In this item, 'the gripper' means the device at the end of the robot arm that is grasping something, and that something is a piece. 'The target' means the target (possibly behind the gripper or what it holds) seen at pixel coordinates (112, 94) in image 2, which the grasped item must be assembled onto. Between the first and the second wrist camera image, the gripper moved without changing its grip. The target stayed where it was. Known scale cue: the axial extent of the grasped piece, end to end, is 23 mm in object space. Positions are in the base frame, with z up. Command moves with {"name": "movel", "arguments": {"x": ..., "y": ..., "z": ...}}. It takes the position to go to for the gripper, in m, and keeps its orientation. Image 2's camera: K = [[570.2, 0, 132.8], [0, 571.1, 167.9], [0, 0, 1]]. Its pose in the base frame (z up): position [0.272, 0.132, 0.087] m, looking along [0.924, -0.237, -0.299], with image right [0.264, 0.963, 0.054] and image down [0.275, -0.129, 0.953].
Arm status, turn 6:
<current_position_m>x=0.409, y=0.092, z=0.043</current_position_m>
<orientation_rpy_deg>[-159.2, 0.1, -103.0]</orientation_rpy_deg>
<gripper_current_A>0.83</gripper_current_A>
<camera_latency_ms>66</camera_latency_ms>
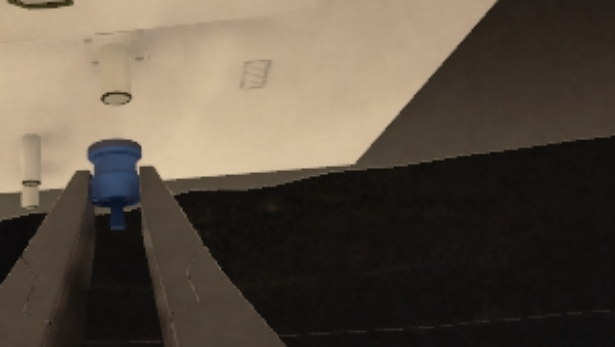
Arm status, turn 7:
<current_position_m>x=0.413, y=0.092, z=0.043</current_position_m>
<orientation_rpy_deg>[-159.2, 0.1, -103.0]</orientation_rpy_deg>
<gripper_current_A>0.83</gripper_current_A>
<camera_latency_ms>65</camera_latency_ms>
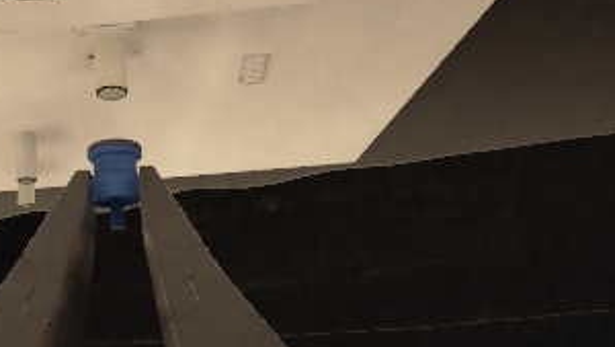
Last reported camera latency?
65 ms
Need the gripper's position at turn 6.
x=0.409, y=0.092, z=0.043
